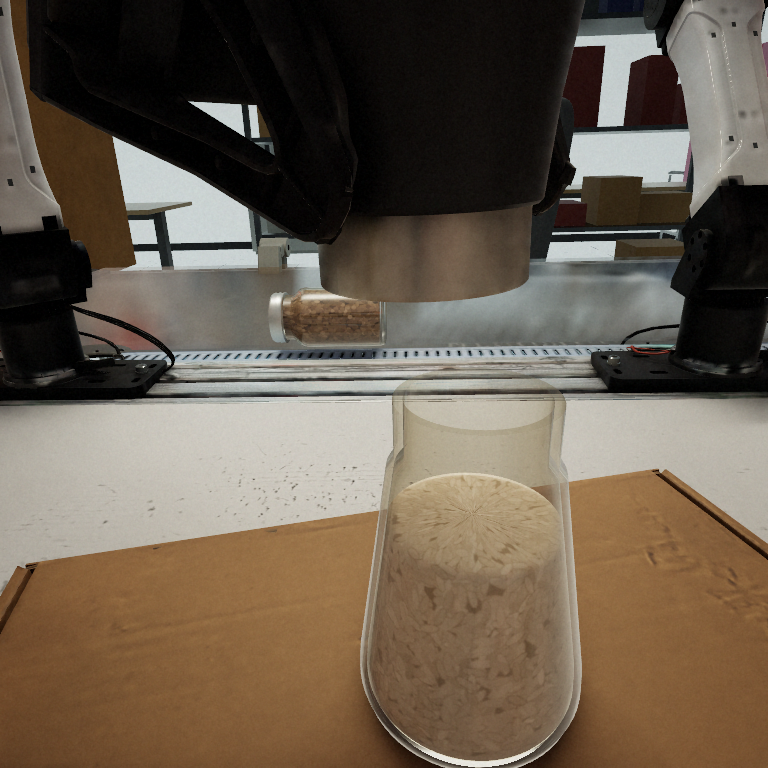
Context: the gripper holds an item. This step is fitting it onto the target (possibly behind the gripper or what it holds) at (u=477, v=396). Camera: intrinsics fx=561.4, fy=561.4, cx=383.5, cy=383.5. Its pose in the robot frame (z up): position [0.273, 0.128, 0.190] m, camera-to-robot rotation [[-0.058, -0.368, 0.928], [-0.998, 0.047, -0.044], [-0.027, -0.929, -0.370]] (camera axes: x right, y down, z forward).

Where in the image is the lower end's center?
(423, 278)

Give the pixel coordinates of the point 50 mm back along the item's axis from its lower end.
(418, 23)

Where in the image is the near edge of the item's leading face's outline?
(417, 302)

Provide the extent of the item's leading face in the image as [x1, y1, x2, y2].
[320, 261, 527, 302]

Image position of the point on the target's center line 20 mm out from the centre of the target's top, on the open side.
(480, 313)

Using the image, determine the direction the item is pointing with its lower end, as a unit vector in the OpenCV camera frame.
[0.04, 0.93, 0.37]

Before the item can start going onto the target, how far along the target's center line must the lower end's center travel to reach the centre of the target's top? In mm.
26.7 mm

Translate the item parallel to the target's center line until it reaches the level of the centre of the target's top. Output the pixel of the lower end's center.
(423, 386)

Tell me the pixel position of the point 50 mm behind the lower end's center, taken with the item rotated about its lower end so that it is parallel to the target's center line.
(422, 23)

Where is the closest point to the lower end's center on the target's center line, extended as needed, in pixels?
(481, 283)

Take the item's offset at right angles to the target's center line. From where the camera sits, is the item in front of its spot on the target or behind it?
behind

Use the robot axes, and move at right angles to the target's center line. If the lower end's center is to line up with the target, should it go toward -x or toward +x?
-x

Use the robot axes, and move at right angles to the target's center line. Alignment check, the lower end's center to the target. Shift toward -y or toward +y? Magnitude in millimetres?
-y, 11.7 mm

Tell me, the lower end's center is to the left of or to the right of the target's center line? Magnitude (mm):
Left, 12.8 mm

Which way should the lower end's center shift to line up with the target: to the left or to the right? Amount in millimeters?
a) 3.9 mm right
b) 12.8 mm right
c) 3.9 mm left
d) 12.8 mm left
b

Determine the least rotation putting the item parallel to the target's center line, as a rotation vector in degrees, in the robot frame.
[1, 0, 0]

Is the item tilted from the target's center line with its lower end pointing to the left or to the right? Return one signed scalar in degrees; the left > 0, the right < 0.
-1

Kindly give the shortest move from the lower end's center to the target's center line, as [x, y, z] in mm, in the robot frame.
[-7.7, -11.7, 0.0]

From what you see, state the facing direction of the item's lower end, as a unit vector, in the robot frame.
[0.00, -0.02, -1.00]

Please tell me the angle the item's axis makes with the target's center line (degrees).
1°
